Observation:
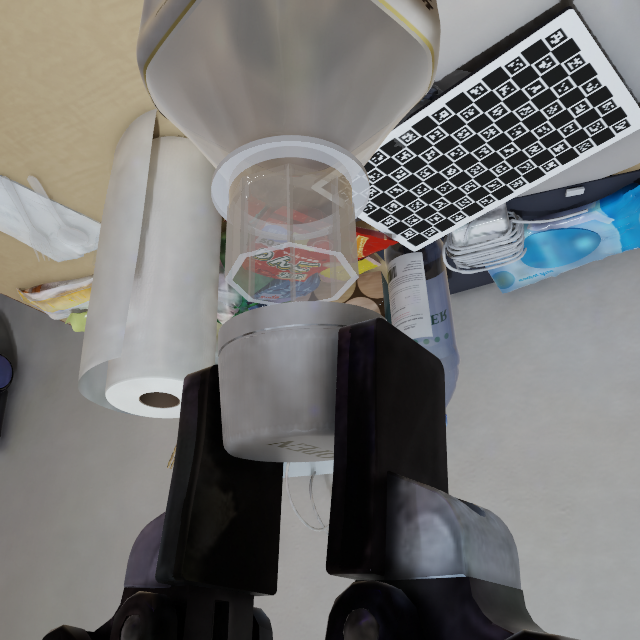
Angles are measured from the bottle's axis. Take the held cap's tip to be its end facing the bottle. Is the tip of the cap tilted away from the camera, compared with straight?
No
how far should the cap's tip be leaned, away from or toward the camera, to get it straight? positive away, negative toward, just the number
+6°
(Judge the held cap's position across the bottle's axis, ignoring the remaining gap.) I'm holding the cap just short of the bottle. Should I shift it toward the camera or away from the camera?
I should shift it away from the camera.
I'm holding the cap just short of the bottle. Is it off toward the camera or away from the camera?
It's off toward the camera.
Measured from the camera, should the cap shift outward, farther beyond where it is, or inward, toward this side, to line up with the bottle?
Outward
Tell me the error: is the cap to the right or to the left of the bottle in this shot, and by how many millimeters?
To the right, 2 millimeters
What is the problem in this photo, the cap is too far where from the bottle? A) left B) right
B
